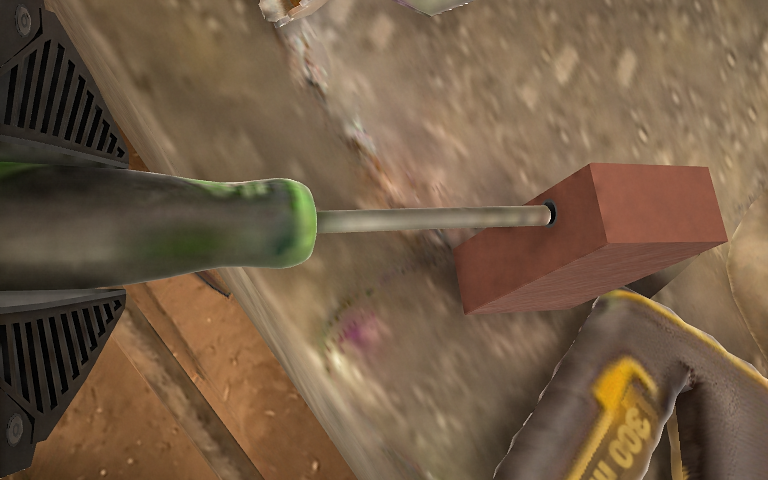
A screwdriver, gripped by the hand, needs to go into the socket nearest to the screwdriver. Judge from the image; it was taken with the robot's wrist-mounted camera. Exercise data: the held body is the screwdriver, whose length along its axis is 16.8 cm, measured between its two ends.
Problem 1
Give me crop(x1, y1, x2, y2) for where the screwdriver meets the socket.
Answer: crop(450, 160, 600, 310)
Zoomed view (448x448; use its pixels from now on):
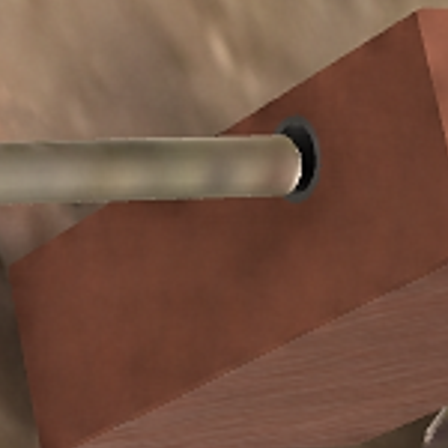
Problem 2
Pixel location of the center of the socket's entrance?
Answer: (295, 158)
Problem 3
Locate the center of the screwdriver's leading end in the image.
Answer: (289, 165)
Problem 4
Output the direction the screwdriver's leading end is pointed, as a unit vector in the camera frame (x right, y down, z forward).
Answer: [0.92, -0.01, 0.39]
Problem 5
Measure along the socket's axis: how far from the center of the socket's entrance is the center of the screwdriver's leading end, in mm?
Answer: 5 mm
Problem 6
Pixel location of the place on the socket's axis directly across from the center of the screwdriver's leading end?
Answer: (249, 158)
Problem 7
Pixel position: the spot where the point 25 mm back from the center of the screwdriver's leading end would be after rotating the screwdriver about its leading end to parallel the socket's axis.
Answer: (60, 164)
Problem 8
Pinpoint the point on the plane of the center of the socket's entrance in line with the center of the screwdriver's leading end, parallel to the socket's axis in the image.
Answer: (335, 165)
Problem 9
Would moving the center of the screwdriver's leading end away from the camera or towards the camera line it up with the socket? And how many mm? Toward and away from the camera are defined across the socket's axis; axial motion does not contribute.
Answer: away, 6 mm
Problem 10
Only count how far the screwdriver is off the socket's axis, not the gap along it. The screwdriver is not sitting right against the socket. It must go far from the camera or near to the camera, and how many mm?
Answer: Far from the camera, by 6 mm.
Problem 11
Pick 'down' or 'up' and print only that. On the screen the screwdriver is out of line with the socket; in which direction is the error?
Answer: down
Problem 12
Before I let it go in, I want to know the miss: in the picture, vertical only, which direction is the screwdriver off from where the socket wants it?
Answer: Down
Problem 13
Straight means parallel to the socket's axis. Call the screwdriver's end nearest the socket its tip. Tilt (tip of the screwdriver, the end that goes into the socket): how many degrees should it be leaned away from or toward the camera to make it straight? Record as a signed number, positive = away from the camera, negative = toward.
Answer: 4.2°
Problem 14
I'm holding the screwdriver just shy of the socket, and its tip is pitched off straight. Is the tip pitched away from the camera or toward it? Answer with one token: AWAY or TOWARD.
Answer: TOWARD
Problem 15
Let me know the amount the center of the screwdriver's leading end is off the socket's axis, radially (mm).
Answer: 6 mm
